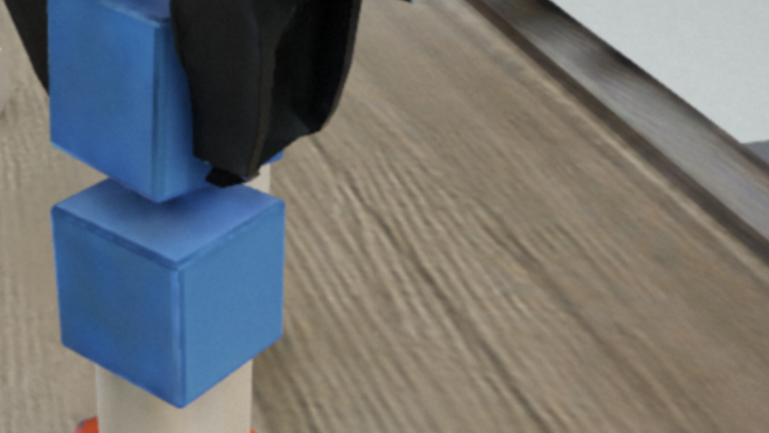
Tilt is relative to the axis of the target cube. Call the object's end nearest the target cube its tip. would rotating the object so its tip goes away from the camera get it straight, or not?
yes

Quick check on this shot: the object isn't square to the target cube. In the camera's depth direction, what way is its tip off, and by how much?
Toward the camera, 2.4°

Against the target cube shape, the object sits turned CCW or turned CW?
CW

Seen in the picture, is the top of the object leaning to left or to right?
right

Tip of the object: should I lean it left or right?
Right.

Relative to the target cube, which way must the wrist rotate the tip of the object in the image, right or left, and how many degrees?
Right, 2.9 degrees

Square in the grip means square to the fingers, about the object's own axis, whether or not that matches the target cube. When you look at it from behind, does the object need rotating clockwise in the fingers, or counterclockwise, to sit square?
counterclockwise

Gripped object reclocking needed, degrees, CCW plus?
+5.3°

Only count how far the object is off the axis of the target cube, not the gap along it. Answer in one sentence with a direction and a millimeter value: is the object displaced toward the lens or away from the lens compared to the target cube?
It is displaced 7.9 mm away from the lens.

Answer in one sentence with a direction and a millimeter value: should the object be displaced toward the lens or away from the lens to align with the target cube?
It should be displaced 7.9 mm toward the lens.
